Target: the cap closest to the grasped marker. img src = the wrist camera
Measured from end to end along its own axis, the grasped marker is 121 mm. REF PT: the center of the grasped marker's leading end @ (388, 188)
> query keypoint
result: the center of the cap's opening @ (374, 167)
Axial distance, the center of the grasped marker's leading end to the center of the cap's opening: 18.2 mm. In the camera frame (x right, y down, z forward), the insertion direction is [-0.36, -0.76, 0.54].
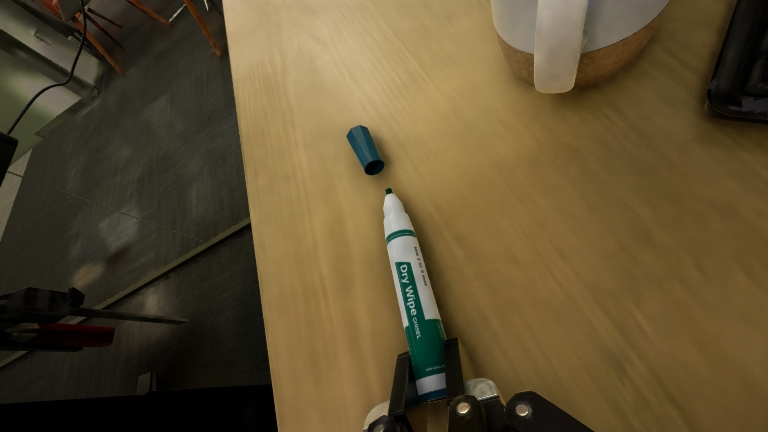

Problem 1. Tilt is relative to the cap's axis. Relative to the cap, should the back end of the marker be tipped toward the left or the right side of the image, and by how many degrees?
Toward the right side, 10.5 degrees
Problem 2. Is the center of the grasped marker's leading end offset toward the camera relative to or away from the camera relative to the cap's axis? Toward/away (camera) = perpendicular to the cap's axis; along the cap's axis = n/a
Away
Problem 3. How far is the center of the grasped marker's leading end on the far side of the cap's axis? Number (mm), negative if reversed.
2.9
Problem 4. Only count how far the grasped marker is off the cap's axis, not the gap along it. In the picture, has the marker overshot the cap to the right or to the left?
It has overshot to the right.
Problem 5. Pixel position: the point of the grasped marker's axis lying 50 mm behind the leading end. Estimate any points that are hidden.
(405, 257)
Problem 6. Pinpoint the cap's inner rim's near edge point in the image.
(371, 161)
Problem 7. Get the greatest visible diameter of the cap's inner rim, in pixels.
20 px
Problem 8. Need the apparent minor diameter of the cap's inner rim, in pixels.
13 px
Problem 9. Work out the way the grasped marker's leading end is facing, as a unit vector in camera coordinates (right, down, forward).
[-0.19, -0.81, 0.55]
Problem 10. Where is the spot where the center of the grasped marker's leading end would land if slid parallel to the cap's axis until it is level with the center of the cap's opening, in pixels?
(378, 168)
